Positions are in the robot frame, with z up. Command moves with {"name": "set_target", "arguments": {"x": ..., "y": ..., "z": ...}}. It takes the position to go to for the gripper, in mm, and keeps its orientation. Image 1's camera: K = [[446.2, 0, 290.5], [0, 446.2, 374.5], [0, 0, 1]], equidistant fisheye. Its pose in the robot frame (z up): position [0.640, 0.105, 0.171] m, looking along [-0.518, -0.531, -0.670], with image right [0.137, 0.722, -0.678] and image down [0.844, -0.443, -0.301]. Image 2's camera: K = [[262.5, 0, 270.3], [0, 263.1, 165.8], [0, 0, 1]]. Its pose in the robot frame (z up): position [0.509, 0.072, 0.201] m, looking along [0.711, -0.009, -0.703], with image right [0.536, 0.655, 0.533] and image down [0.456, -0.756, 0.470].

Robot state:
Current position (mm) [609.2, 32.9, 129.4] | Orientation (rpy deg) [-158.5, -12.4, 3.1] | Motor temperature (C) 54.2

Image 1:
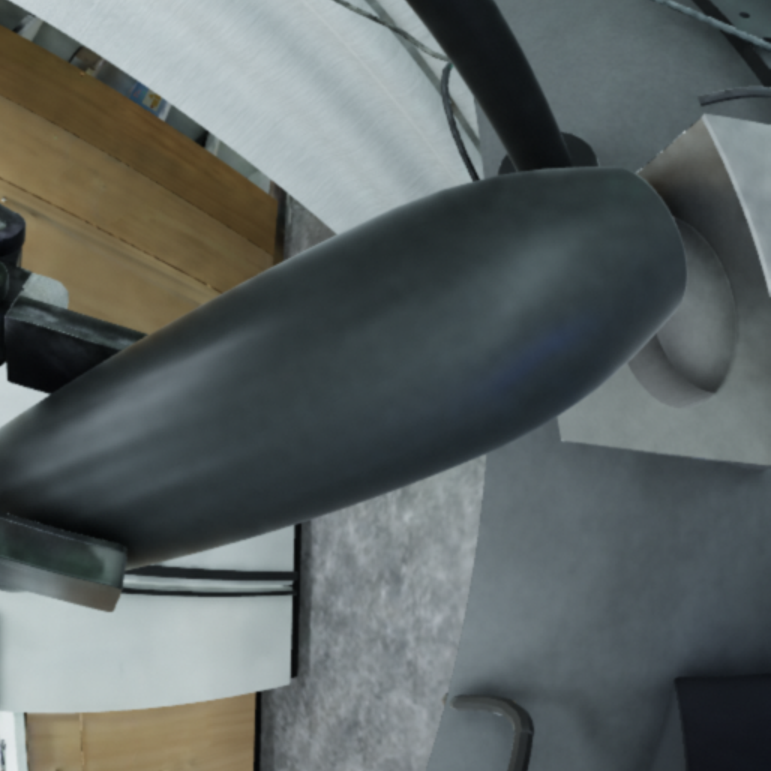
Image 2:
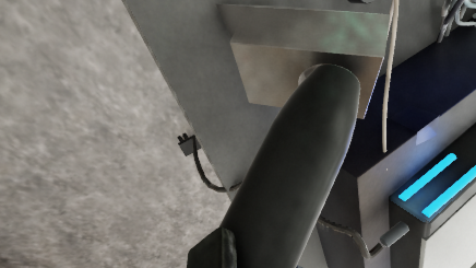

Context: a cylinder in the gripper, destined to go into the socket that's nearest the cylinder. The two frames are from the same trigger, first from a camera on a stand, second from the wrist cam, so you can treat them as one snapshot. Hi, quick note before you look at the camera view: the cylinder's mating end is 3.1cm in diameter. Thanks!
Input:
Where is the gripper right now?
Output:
[609.2, 32.9, 129.4]
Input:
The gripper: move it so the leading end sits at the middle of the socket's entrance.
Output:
{"name": "set_target", "arguments": {"x": 617.8, "y": 31.6, "z": 118.8}}
